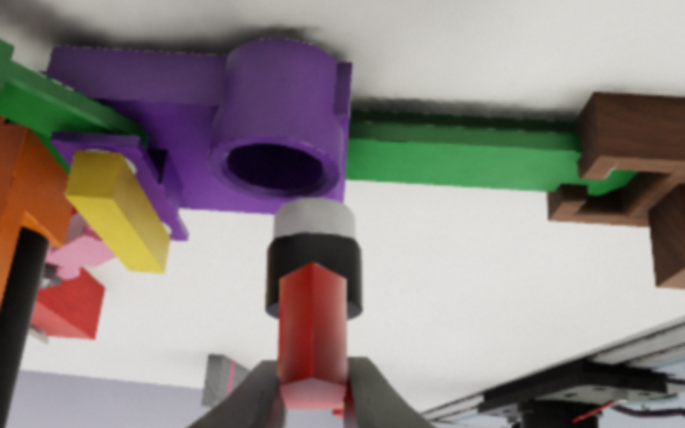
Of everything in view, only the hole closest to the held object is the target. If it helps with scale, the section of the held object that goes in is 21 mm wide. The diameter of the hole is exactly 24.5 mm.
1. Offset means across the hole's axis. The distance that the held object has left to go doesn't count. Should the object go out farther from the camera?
No
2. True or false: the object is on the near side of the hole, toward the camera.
False
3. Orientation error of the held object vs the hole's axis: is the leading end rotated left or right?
Left
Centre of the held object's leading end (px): (314, 213)
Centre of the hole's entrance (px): (274, 172)
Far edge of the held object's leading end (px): (311, 228)
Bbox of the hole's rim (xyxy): [222, 144, 325, 196]
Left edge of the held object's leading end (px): (274, 211)
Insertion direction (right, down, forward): [0.08, -0.94, 0.33]
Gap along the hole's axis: 8.7 mm
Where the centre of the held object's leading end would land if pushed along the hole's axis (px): (317, 182)
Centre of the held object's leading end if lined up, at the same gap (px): (270, 203)
